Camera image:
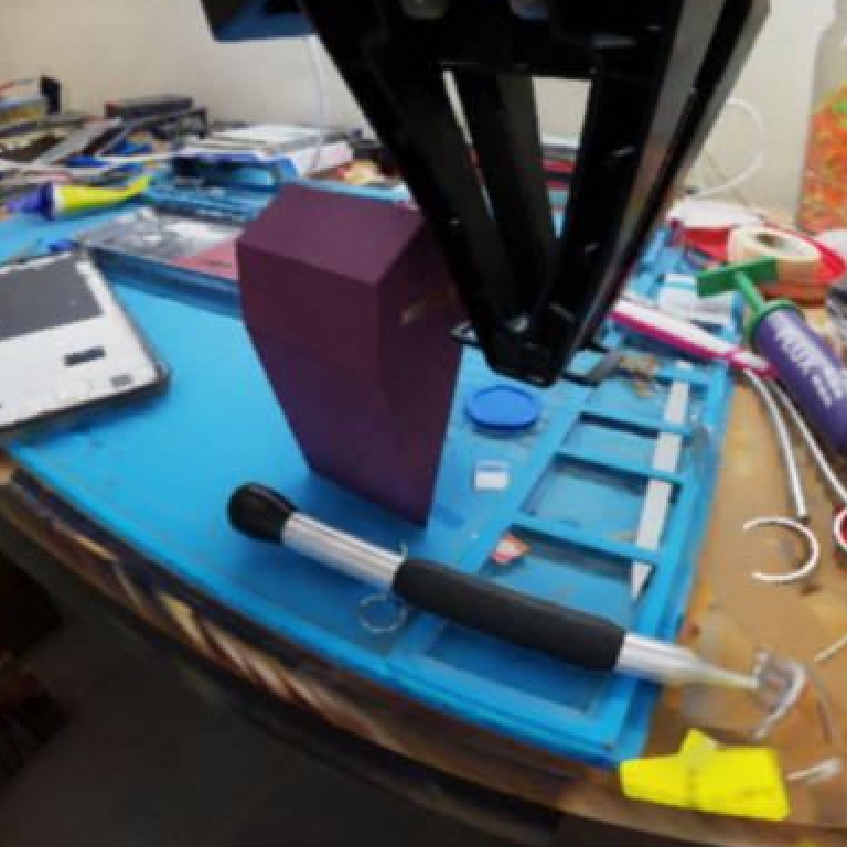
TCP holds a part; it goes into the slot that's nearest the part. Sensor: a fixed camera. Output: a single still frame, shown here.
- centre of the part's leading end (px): (467, 324)
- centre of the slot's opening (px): (429, 303)
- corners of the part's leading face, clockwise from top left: (448, 332), (485, 310), (484, 316), (448, 338)
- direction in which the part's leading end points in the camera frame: [-0.82, -0.22, 0.53]
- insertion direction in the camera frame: [-0.83, -0.21, 0.52]
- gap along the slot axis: 8.1 mm
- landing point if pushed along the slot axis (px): (436, 314)
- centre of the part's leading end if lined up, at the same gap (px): (460, 313)
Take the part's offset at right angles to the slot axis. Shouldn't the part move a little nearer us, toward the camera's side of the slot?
Yes
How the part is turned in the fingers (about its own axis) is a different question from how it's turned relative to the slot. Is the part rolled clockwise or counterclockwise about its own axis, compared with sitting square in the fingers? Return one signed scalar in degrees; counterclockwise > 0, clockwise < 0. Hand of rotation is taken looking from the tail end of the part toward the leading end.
-1.0
